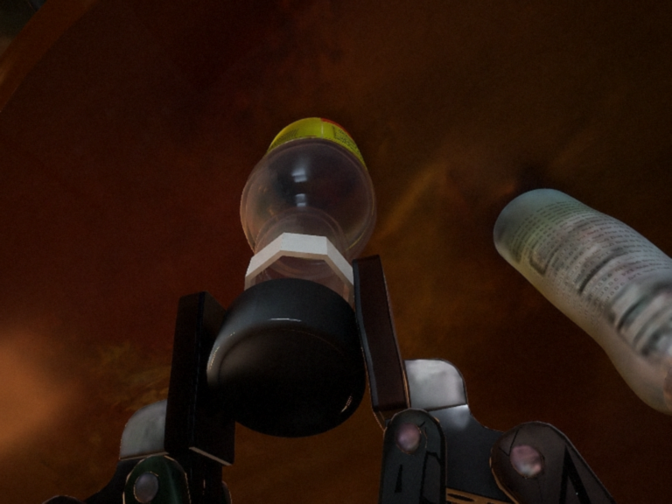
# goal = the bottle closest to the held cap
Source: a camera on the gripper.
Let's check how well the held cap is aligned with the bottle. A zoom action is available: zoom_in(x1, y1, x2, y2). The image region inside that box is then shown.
zoom_in(150, 190, 420, 460)
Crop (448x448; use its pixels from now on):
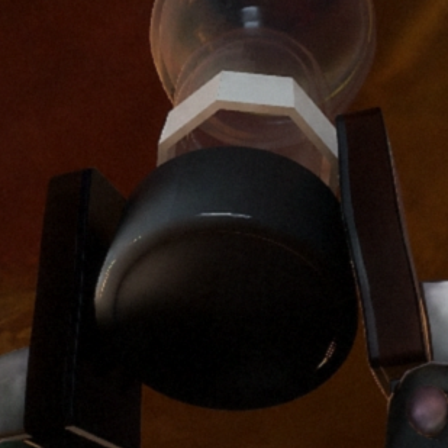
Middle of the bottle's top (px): (245, 187)
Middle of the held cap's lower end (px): (236, 240)
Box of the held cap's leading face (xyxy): [119, 143, 351, 325]
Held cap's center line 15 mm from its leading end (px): (227, 310)
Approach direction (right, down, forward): [-0.03, -0.35, 0.94]
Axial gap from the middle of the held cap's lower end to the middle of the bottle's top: 4.7 mm
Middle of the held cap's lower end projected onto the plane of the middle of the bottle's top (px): (237, 225)
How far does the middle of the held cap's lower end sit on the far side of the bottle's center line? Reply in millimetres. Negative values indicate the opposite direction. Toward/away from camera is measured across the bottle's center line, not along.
6.7
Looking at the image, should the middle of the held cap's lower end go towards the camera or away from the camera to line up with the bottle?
Towards
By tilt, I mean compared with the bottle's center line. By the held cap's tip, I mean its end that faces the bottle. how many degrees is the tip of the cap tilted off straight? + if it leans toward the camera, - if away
+8°
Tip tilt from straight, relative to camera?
8° toward the camera.
